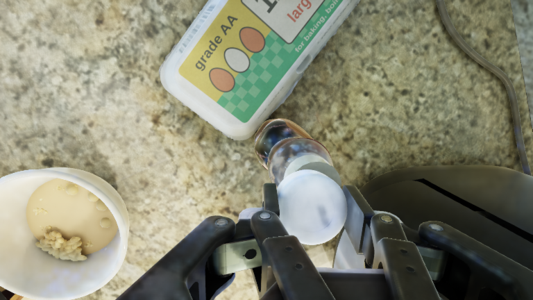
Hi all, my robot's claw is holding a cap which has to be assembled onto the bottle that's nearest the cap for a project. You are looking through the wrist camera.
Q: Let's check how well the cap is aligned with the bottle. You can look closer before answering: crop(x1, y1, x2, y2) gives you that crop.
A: crop(250, 130, 380, 260)
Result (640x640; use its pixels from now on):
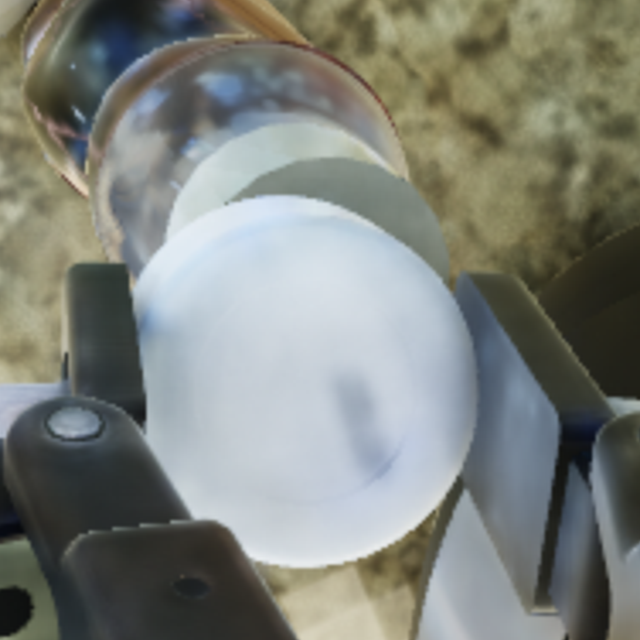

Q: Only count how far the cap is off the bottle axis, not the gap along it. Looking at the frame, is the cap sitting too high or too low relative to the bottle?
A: Too low

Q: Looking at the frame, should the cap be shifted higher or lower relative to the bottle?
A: Higher

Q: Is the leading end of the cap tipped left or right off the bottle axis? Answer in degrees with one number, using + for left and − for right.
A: -7

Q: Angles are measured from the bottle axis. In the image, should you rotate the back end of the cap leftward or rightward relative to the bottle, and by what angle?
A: Rightward, 7°

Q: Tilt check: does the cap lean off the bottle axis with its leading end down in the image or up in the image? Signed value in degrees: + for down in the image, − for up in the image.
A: 15
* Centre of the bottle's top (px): (319, 286)
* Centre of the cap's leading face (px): (280, 361)
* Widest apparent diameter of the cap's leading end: 332 px
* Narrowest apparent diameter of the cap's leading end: 327 px
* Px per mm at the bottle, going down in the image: 7.2
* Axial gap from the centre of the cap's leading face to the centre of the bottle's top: 10.7 mm
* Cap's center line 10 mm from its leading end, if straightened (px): (302, 398)
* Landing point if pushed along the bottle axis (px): (259, 326)
